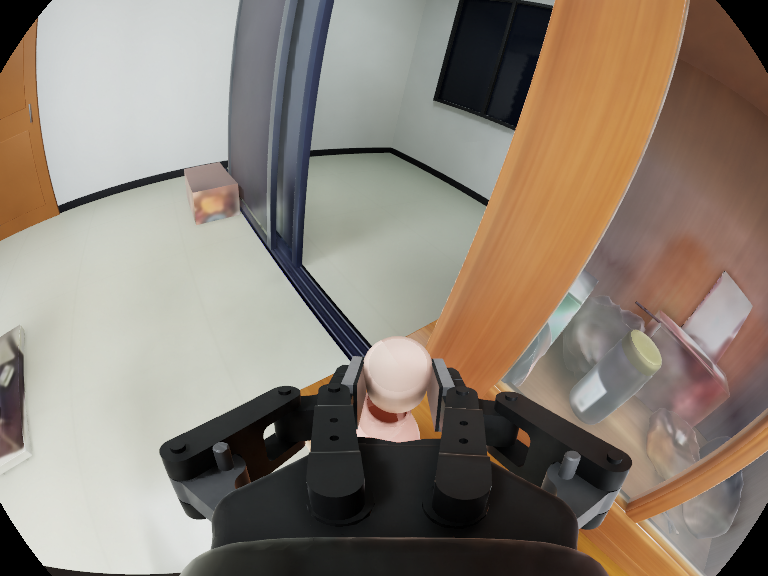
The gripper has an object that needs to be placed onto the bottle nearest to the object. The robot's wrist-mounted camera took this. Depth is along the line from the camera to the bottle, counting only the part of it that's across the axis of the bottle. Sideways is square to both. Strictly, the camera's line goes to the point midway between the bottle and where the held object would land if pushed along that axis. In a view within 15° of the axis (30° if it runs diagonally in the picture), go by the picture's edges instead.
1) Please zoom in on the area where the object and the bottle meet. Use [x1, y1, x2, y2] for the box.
[340, 330, 470, 460]
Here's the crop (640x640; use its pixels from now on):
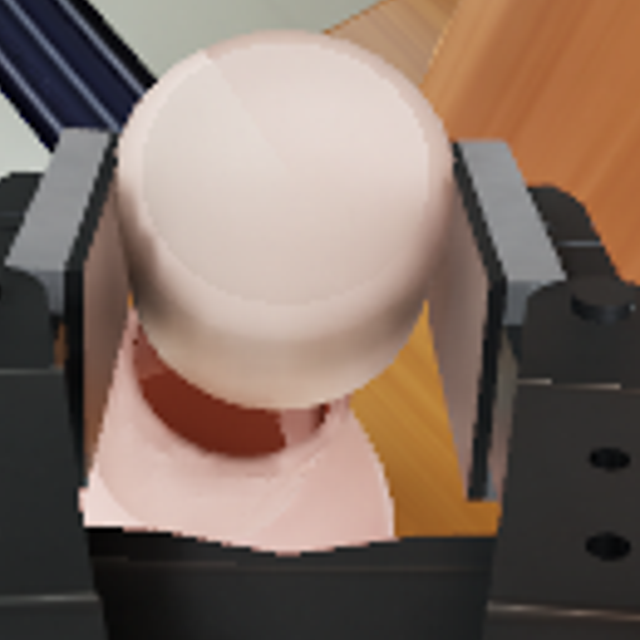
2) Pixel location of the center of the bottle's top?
[236, 363]
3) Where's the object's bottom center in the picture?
[278, 266]
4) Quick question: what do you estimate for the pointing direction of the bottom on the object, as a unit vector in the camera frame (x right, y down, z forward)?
[0.01, 0.62, 0.79]
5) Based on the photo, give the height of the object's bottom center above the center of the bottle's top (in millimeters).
21.2
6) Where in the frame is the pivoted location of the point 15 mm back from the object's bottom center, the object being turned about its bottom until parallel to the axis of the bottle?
[311, 194]
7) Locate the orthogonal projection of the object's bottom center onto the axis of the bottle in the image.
[276, 277]
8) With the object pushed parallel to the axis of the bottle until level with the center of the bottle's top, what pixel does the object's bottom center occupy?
[239, 352]
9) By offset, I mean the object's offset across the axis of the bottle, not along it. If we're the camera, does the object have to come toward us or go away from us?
toward us
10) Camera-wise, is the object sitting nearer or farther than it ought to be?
farther
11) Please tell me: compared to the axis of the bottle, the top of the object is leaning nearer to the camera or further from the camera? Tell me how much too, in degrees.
15.0° nearer
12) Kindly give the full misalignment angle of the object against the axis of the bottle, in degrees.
16.4
